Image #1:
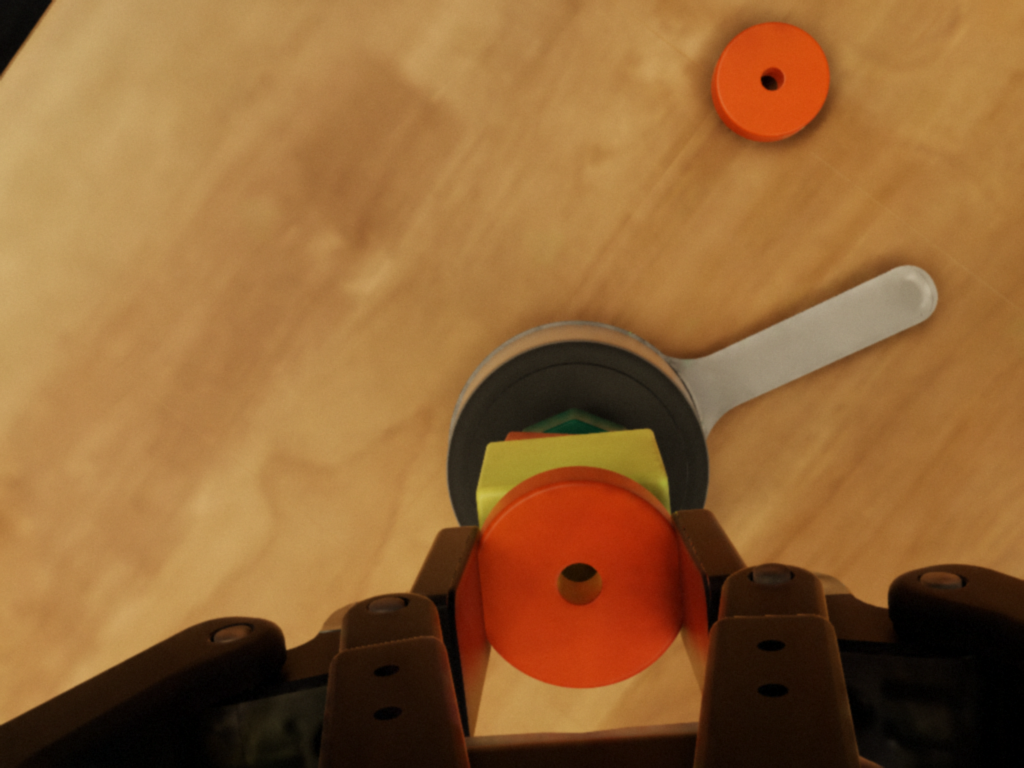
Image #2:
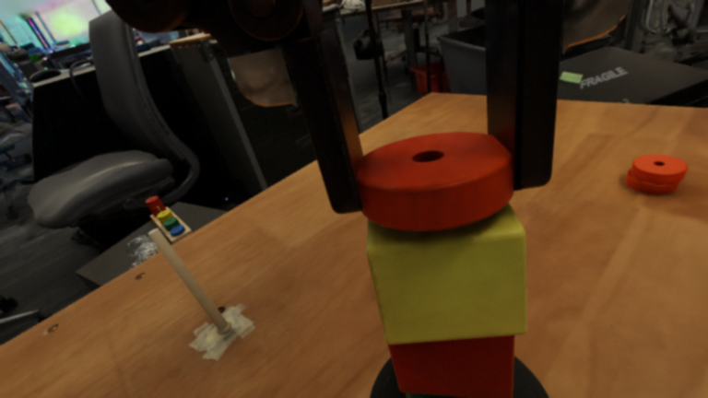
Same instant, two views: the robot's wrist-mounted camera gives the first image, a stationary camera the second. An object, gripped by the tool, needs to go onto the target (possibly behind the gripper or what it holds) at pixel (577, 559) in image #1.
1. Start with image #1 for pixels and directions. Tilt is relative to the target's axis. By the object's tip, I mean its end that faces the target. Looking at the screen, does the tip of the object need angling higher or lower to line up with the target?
Lower
